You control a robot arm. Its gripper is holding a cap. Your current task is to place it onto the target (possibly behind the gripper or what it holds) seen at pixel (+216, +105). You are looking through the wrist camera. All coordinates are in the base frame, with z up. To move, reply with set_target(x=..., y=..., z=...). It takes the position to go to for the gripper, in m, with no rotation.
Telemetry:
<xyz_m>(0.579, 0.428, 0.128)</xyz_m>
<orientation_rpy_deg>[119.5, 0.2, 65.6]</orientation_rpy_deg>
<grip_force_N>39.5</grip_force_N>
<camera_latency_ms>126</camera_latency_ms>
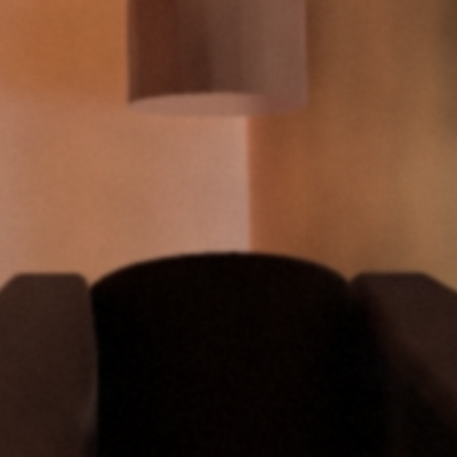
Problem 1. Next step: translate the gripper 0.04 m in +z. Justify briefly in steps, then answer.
Now at (0.579, 0.428, 0.128)
Move by (0.000, 0.000, 0.040)
x: 0.579 + 0.000 = 0.579
y: 0.428 + 0.000 = 0.428
z: 0.128 + 0.040 = 0.168
Answer: set_target(x=0.579, y=0.428, z=0.168)
